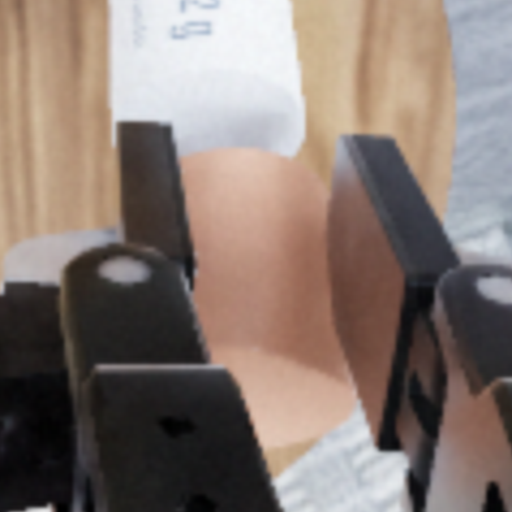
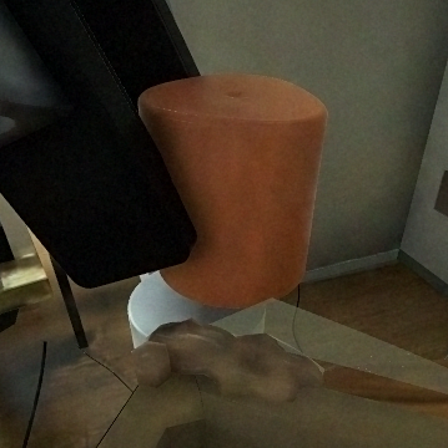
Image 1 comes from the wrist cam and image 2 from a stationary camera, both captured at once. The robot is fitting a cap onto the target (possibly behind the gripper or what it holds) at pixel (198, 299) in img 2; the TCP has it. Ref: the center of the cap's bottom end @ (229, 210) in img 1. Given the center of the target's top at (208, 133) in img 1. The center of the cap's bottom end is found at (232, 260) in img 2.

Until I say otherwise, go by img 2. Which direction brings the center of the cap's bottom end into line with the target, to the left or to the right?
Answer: Left
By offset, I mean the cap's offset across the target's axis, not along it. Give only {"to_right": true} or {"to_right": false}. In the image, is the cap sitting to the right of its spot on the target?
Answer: {"to_right": true}
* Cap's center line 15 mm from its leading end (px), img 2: (234, 187)
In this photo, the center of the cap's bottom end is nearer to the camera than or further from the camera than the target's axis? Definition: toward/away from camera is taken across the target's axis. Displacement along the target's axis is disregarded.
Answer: Further
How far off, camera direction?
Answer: 2 mm too far from the camera.
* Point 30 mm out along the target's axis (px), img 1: (221, 321)
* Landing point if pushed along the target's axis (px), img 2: (231, 294)
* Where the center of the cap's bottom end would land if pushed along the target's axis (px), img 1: (225, 162)
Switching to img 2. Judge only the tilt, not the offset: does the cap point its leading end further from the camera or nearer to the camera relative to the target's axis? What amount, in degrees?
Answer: 0.7 degrees further
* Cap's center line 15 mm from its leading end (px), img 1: (235, 304)
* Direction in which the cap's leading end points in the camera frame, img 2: [-0.06, 0.79, 0.62]
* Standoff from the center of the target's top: 8 mm
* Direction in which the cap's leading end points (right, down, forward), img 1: [0.02, -0.74, 0.68]
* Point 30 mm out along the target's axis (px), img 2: (191, 151)
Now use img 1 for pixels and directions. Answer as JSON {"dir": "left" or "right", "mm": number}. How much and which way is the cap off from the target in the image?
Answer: {"dir": "right", "mm": 2}
